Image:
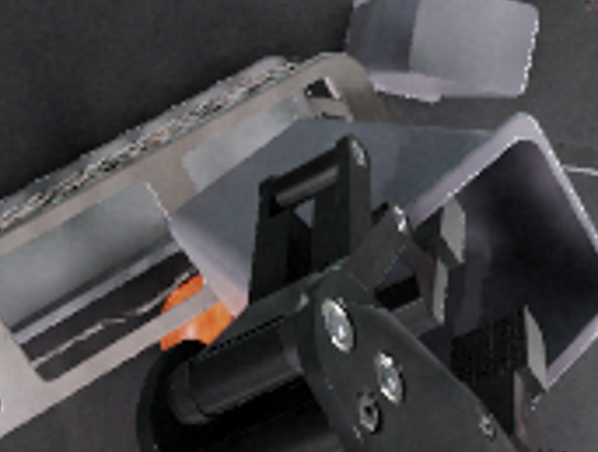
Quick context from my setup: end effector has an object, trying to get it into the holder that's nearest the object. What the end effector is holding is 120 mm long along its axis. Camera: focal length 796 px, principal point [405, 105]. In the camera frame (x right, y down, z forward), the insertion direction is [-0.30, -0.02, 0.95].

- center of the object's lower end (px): [275, 215]
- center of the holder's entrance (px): [285, 168]
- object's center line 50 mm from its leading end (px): [335, 243]
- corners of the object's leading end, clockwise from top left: [160, 219], [309, 109], [375, 212], [238, 325]
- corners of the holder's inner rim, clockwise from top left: [177, 157], [328, 72], [385, 178], [241, 266]
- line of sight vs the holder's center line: 10°
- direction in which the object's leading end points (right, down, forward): [-0.47, -0.03, 0.88]
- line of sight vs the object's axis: 21°
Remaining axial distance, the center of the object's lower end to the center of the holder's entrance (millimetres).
Can't tell exactly when looking along the axis: roughly 29 to 59 mm. A side view would help.
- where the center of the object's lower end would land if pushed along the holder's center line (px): [262, 201]
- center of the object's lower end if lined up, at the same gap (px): [301, 178]
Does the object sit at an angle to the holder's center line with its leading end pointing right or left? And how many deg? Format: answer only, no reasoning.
left, 11°
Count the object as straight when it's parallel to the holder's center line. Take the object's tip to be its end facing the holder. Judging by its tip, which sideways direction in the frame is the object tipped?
Left
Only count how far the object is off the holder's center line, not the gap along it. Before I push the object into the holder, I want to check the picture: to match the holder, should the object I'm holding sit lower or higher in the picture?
higher
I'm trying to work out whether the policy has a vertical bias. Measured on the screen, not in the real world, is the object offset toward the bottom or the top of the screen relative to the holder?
Bottom
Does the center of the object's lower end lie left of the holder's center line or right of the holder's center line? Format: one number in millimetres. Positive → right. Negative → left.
-8.7
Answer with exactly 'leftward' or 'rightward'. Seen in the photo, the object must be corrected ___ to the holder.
rightward
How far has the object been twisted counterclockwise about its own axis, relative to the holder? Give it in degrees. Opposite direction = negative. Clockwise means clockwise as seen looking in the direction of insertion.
+5
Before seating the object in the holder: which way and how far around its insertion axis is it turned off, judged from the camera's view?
counterclockwise 5°
